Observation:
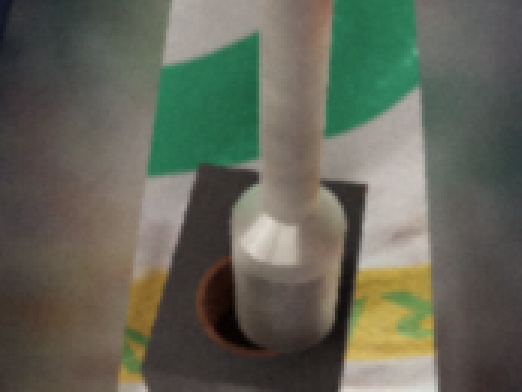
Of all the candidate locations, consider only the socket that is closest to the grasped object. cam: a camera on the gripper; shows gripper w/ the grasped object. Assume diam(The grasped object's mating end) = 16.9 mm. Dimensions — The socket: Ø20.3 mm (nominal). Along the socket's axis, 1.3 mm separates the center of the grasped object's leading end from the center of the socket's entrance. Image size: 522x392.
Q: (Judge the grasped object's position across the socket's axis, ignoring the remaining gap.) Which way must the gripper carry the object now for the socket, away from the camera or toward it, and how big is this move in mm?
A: Away from the camera, 3.2 mm.

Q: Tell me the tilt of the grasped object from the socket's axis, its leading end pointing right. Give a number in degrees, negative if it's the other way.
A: -1

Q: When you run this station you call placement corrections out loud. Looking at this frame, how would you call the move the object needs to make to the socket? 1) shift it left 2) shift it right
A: 1
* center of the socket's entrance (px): (261, 301)
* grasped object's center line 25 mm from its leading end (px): (287, 254)
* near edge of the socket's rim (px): (263, 350)
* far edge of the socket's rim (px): (259, 254)
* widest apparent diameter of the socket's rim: 116 px
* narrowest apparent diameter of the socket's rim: 95 px
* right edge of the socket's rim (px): (319, 298)
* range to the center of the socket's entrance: 19.0 cm
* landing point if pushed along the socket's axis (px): (285, 315)
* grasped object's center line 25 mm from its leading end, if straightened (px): (284, 252)
